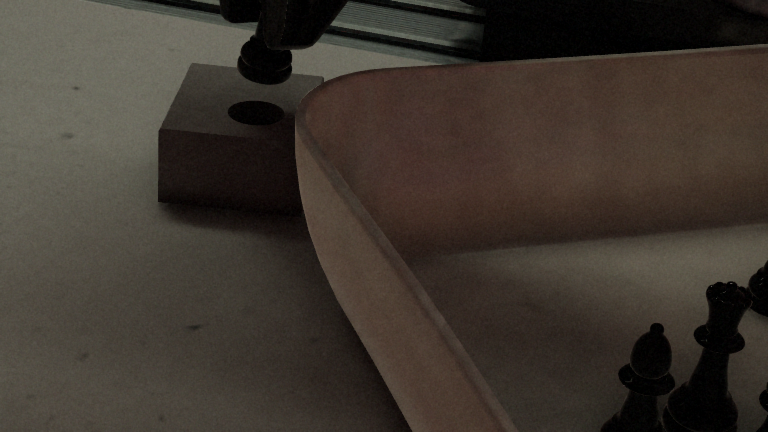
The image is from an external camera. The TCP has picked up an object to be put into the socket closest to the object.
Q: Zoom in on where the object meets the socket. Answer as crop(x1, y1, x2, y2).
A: crop(200, 0, 340, 140)
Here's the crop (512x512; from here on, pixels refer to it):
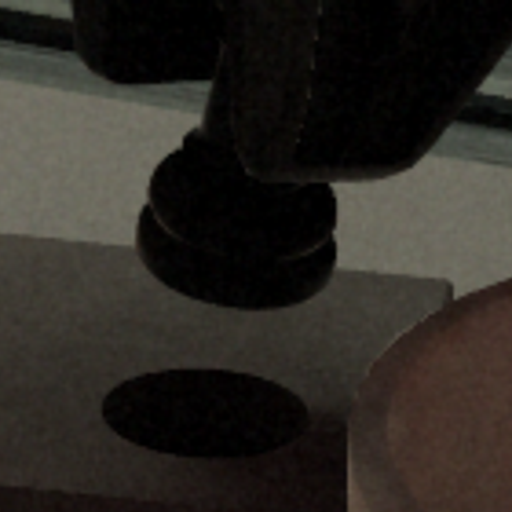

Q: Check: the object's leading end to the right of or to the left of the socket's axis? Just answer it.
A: right

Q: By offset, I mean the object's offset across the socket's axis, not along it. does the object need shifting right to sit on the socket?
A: no

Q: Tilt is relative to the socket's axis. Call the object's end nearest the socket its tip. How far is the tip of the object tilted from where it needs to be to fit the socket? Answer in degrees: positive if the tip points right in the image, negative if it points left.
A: -6°

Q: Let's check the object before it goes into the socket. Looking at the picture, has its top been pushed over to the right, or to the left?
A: Right

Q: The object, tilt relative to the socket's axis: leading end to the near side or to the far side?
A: far side

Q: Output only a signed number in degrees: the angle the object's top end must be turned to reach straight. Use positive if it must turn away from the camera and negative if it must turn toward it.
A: 5

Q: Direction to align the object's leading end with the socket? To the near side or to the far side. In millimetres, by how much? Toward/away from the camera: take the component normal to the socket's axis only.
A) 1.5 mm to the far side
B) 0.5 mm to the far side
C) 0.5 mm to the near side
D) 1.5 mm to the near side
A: D

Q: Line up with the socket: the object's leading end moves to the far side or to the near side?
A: near side
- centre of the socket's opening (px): [205, 412]
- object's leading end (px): [233, 262]
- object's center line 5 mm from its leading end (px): [244, 193]
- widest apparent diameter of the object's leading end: 201 px
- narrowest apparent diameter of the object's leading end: 97 px
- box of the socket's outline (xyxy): [101, 368, 310, 458]
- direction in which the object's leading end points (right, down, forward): [-0.19, 0.81, 0.56]
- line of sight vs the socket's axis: 65 deg
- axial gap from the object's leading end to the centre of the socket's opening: 9.9 mm
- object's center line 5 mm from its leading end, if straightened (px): [236, 189]
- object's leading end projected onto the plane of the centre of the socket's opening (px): [227, 403]
